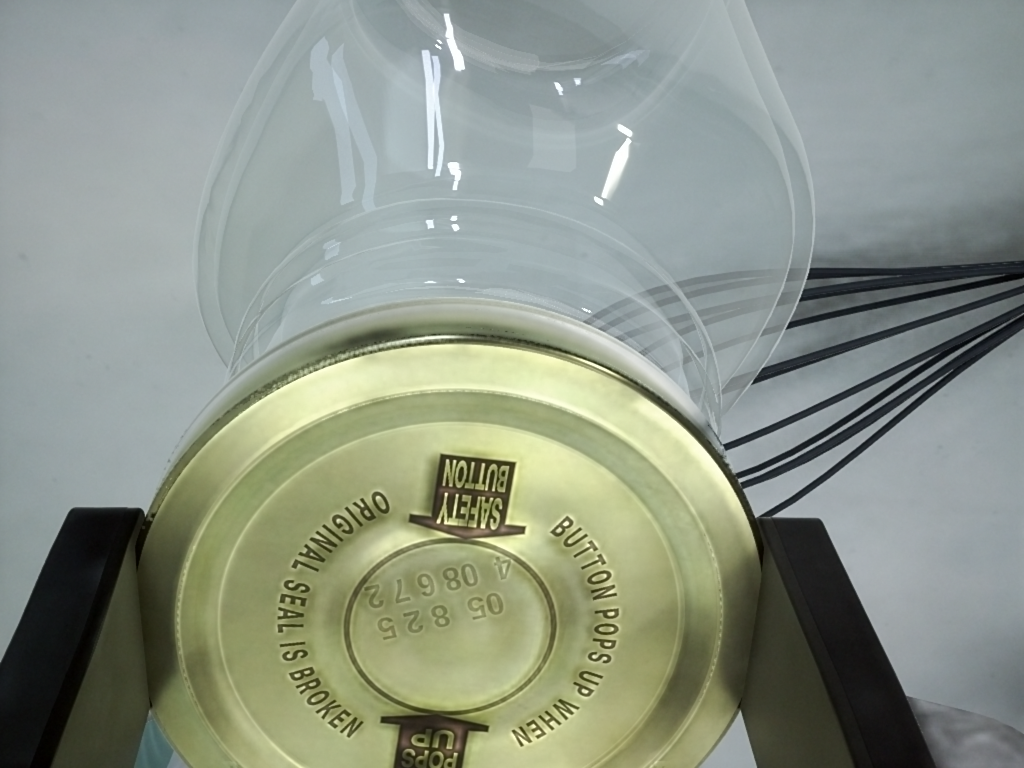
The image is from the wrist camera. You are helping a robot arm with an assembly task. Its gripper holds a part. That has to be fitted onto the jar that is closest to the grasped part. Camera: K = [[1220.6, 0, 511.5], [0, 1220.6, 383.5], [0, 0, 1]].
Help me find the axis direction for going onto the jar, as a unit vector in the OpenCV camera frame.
[0.07, -0.67, 0.74]
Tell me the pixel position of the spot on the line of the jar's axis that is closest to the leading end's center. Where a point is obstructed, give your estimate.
[452, 574]
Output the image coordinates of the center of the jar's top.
[464, 482]
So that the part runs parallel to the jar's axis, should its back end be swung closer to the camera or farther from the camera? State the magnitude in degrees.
farther, 19°
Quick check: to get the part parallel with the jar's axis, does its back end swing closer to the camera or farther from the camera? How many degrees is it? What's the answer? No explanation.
farther, 19°
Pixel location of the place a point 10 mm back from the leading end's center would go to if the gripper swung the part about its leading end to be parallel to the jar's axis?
[441, 653]
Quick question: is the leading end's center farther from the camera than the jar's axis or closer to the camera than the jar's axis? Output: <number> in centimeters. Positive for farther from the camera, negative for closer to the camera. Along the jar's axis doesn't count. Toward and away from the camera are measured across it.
0.05
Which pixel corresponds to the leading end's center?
[451, 577]
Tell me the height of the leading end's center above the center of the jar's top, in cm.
1.38 cm
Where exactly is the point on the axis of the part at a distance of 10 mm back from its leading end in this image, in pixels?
[453, 630]
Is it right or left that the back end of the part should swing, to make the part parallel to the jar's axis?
left
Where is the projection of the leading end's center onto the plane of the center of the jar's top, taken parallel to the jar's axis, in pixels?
[464, 485]
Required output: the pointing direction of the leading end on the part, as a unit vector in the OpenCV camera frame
[-0.06, -0.40, 0.91]
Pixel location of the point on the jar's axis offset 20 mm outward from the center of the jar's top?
[446, 620]
